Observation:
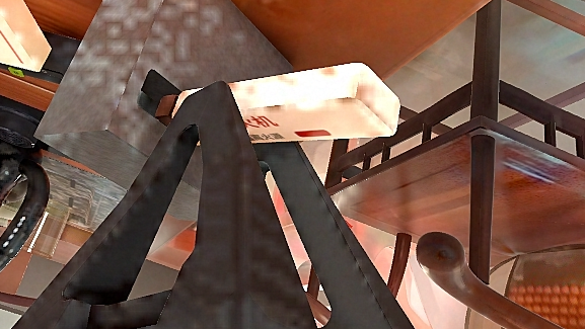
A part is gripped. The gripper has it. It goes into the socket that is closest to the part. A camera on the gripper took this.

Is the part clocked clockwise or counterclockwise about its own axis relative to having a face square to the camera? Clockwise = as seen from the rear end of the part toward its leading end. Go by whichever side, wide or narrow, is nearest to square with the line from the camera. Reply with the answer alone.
Clockwise
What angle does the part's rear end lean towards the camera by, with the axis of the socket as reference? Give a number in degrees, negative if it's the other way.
+4.5
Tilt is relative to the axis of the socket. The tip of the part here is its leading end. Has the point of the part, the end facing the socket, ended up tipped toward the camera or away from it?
Away from it
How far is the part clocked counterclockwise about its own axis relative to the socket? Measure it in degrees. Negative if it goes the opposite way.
+1.3
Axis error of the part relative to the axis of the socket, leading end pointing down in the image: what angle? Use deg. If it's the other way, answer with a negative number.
+0.6
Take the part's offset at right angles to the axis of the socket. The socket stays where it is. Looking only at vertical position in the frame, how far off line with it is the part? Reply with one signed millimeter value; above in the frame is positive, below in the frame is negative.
-5.7 mm
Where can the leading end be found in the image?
[176, 120]
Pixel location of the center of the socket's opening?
[168, 103]
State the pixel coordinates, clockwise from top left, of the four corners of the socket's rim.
[150, 66], [197, 104], [184, 139], [135, 103]
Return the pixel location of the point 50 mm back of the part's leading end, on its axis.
[301, 107]
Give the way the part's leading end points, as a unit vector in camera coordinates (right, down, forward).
[-0.70, 0.13, 0.70]
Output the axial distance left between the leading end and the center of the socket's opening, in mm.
3.0 mm
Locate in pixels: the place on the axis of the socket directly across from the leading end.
[174, 103]
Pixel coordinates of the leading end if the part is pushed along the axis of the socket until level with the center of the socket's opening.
[170, 121]
